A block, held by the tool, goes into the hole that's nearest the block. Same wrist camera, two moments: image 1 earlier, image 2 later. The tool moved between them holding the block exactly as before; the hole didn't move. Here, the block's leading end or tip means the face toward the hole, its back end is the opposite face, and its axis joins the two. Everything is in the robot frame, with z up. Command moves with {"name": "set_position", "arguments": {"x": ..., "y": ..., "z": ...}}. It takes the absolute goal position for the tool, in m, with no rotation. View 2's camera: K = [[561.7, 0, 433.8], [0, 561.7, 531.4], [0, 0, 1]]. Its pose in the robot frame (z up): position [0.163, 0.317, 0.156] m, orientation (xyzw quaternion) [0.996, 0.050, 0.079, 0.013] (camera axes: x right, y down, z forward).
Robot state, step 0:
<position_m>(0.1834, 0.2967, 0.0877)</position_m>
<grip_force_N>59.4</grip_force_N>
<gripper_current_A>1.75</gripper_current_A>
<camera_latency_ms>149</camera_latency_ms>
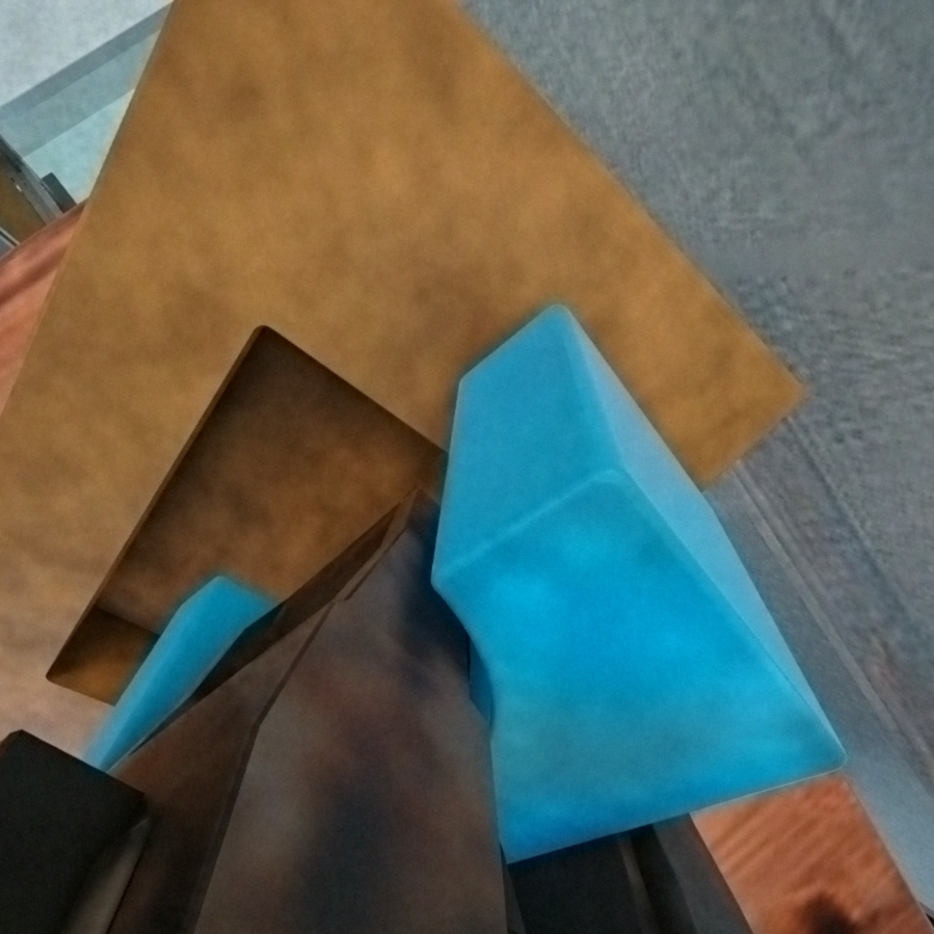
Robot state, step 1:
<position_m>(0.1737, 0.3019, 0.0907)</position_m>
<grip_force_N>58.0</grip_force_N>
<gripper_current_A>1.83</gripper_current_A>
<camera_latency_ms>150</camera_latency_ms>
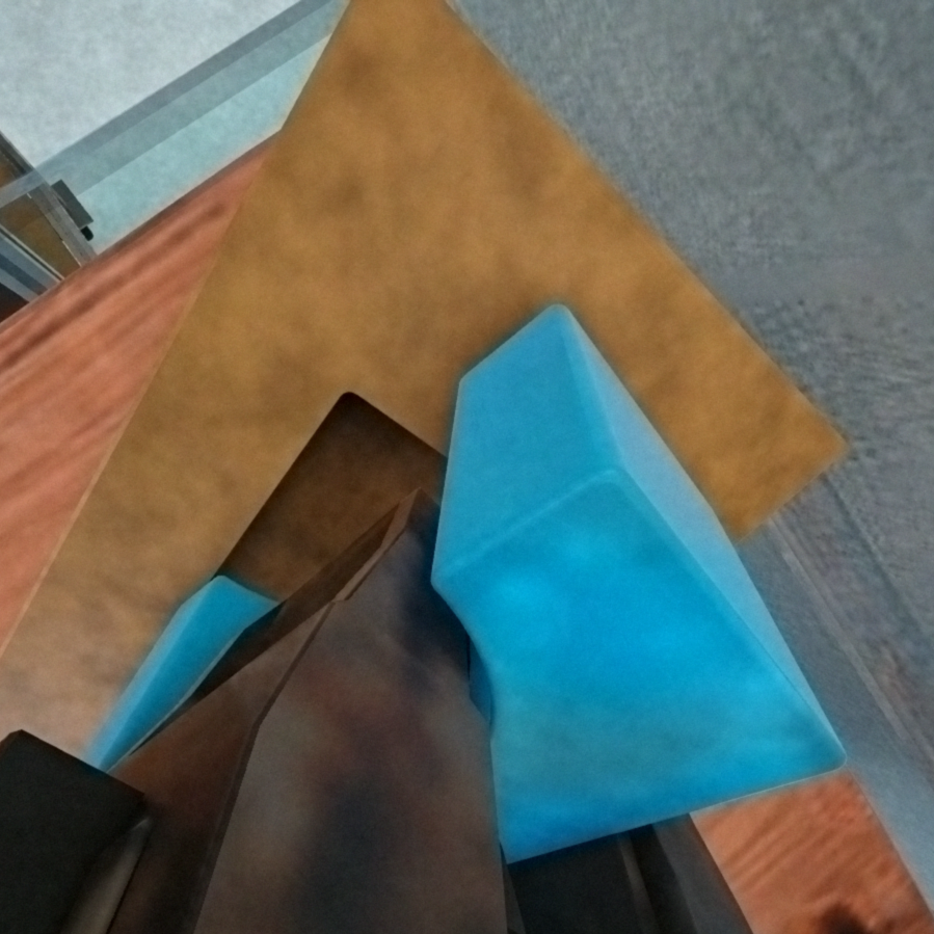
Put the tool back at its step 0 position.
{"name": "set_position", "arguments": {"x": 0.1834, "y": 0.2967, "z": 0.0877}}

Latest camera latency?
150 ms
